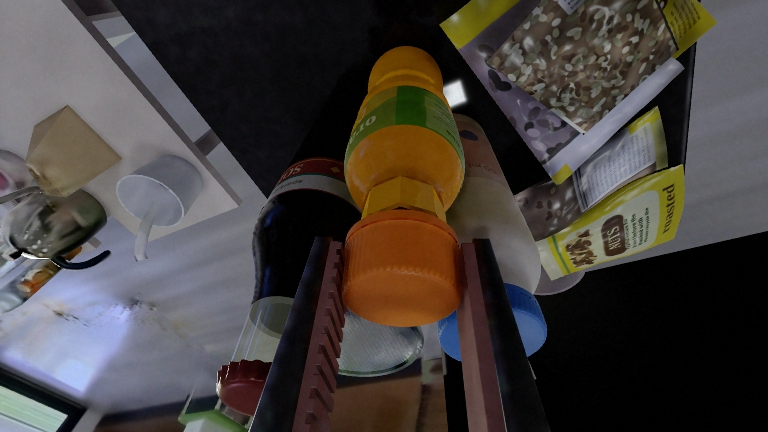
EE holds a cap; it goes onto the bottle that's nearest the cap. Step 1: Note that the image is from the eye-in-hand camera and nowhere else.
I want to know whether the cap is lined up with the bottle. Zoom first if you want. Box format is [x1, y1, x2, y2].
[310, 200, 480, 370]
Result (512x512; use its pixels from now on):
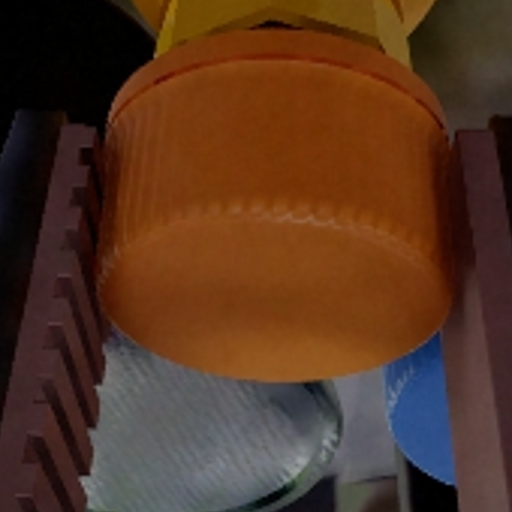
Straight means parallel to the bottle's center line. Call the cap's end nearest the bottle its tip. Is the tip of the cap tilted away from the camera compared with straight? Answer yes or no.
no
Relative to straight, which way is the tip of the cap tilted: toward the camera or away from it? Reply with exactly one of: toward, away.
toward
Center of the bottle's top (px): (278, 118)
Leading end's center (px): (275, 143)
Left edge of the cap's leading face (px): (108, 139)
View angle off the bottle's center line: 42 degrees
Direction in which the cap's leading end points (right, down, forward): [0.05, -0.74, 0.67]
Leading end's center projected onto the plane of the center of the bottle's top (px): (276, 119)
